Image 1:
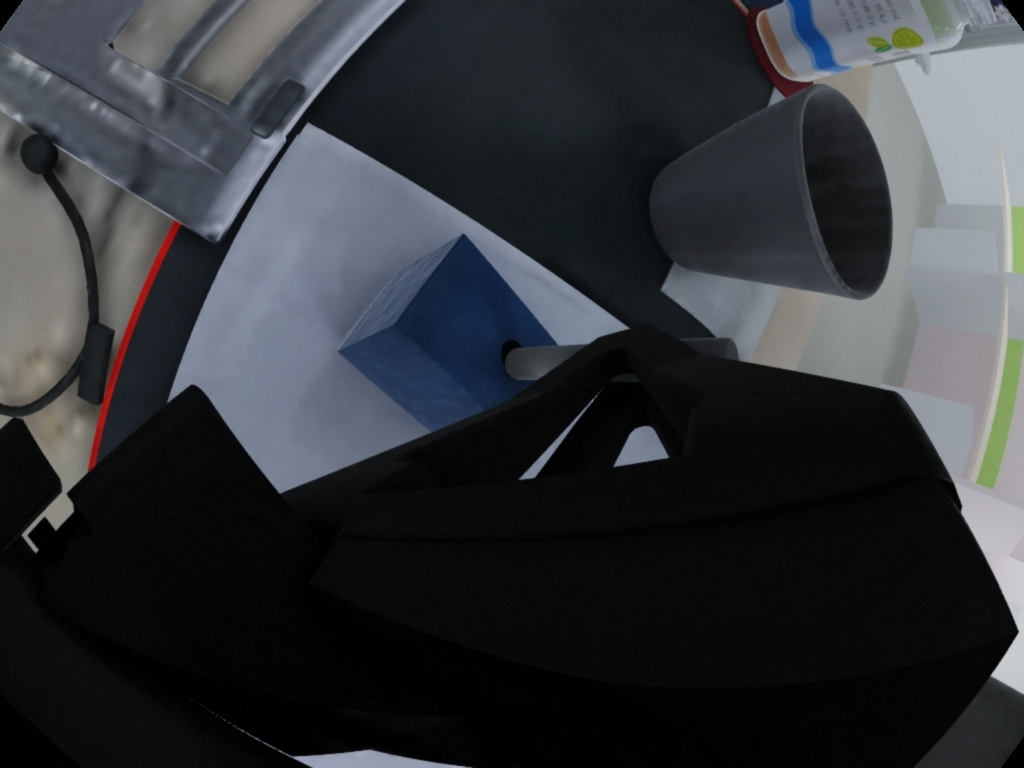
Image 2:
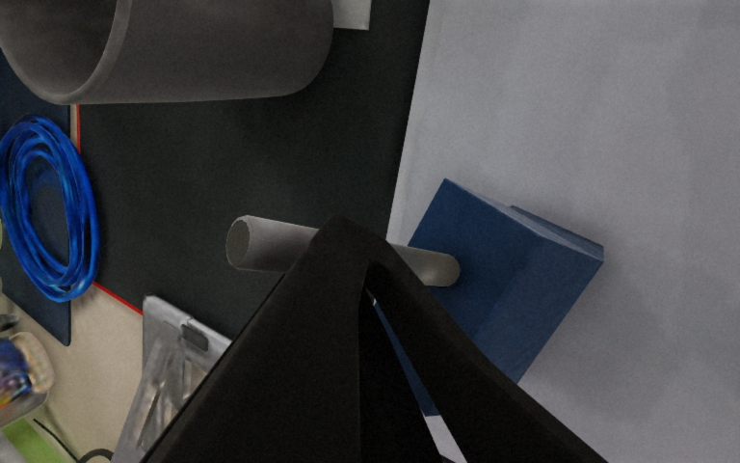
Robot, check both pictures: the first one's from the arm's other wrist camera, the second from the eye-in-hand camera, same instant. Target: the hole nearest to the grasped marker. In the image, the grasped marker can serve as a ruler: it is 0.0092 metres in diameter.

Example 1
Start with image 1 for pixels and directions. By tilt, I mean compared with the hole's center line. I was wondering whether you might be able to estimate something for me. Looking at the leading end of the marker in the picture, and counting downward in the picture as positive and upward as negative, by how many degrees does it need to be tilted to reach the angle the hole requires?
+7°
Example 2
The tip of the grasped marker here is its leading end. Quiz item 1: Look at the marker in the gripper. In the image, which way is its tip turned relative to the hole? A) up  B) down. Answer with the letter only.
A
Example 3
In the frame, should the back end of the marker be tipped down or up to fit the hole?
up
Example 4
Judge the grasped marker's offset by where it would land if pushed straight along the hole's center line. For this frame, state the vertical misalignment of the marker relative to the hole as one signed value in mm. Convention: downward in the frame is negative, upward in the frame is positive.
-2 mm
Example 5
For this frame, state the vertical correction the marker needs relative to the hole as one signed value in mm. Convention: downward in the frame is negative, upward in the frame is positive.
+2 mm
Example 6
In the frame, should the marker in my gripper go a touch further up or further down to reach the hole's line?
up
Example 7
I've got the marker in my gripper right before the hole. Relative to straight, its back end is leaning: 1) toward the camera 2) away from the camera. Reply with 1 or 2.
1
